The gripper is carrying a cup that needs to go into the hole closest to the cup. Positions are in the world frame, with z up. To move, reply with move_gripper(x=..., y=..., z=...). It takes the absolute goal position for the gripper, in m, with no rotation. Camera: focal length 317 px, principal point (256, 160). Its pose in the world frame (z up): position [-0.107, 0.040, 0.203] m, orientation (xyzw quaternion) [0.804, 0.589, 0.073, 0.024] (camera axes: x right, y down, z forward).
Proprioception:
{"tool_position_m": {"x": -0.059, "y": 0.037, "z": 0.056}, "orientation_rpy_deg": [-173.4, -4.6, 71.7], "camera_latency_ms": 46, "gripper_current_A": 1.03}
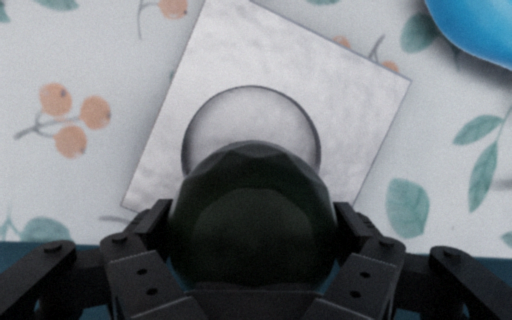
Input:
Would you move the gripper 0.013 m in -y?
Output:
move_gripper(x=-0.059, y=0.024, z=0.056)

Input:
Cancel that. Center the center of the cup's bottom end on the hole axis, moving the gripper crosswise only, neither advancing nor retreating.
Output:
move_gripper(x=-0.087, y=0.046, z=0.056)
